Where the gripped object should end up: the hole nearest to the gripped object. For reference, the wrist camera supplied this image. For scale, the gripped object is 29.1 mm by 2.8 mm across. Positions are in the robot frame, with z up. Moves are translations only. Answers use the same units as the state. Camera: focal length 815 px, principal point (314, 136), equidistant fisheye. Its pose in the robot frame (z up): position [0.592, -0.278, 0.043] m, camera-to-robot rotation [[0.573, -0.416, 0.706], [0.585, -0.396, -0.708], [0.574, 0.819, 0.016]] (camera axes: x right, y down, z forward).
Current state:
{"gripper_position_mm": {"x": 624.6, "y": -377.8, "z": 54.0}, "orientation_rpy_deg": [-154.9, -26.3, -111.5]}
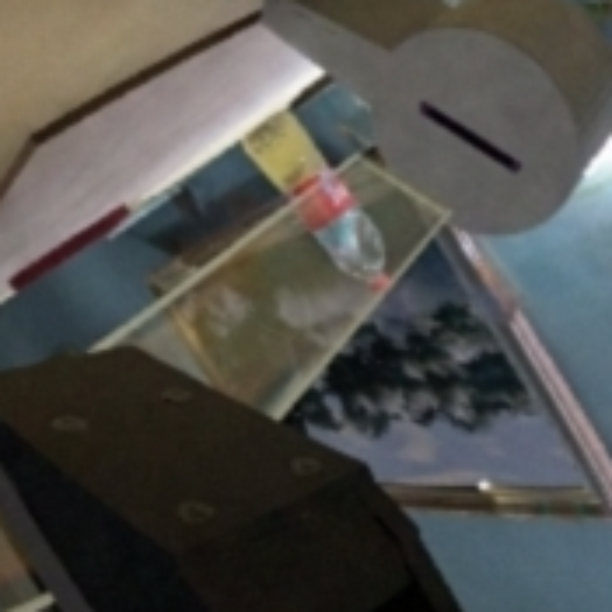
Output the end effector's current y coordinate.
-377.8 mm

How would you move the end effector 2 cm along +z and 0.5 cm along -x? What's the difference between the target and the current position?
{"x": -5.0, "y": 0.0, "z": 20.0}

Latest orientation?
[-154.9, -26.3, -111.5]
